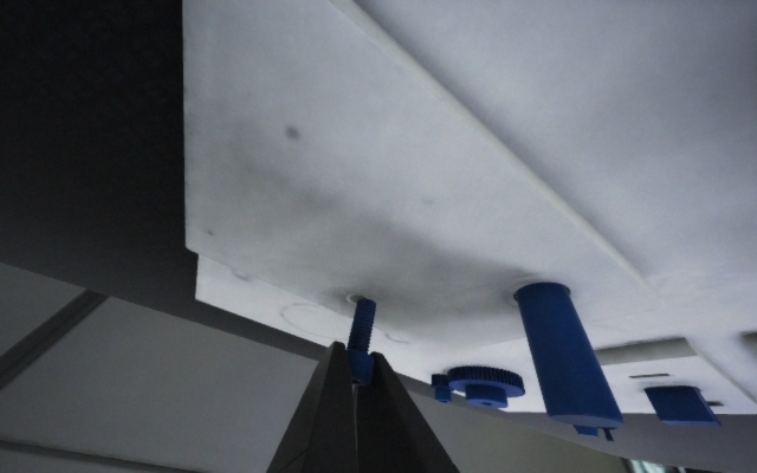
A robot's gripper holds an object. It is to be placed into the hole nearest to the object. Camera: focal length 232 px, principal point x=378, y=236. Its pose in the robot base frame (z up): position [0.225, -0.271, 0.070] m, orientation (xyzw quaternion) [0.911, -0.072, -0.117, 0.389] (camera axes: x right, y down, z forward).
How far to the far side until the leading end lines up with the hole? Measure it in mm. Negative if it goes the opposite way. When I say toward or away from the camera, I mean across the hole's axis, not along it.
13

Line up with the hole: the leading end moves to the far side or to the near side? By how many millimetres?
Far side, 13 mm

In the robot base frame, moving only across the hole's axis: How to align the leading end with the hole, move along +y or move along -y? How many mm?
-y, 11 mm

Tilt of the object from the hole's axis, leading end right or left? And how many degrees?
0°

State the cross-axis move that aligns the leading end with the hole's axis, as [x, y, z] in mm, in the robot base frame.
[-8.4, -10.7, 0.0]

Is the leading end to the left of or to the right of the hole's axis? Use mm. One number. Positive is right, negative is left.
4

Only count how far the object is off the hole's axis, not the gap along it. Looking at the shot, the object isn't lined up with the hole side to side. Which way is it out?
Right
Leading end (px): x=367, y=303
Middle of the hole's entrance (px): x=358, y=299
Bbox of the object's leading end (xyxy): [357, 298, 376, 308]
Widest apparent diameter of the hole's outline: 19 px
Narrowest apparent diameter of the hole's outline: 9 px
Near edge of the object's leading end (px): x=368, y=298
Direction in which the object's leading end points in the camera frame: [0.15, -0.73, 0.67]
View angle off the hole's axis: 64°
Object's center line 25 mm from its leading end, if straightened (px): x=352, y=371
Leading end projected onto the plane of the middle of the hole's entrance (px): x=370, y=288
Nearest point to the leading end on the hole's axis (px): x=355, y=314
